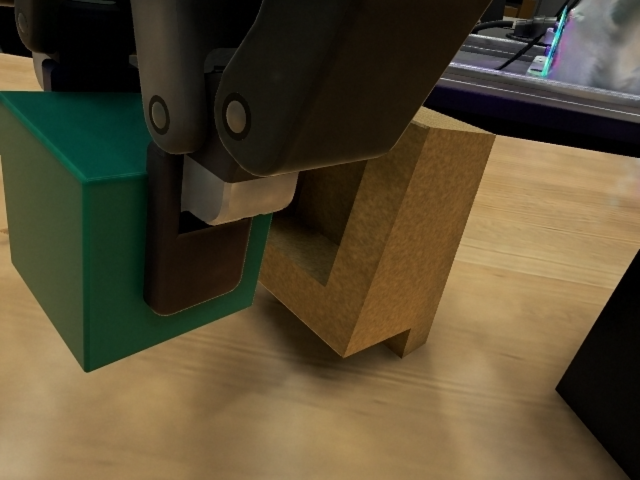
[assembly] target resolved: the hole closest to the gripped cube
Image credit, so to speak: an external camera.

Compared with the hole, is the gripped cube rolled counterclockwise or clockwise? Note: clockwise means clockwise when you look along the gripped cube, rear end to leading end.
Clockwise
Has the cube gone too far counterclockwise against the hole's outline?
No
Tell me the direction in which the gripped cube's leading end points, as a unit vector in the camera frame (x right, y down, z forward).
[0.68, -0.21, 0.71]
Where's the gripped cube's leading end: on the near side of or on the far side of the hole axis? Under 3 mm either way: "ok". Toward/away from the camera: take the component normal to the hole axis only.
ok
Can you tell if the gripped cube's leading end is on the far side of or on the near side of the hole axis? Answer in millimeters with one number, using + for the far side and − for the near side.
1
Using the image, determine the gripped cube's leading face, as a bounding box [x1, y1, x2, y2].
[168, 91, 287, 307]
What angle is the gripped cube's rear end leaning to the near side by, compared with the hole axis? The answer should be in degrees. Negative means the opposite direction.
1
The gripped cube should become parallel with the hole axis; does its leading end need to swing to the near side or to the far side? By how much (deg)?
1° to the near side
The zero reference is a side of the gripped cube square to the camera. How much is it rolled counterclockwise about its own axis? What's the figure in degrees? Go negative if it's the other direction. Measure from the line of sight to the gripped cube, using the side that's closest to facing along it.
-33
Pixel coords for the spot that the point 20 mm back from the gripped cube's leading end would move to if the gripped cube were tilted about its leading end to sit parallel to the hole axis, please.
(147, 203)
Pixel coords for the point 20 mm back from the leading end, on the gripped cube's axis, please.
(149, 211)
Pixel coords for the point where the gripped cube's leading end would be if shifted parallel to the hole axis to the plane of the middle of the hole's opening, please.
(295, 194)
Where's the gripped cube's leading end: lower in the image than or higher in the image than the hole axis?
Lower
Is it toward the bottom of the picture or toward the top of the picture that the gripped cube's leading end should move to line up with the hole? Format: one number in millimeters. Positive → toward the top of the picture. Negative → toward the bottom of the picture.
2
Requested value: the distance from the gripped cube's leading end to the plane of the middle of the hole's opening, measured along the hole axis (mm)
29
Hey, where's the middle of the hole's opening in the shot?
(296, 188)
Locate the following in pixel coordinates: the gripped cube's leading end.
(217, 199)
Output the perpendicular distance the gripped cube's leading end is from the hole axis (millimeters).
2
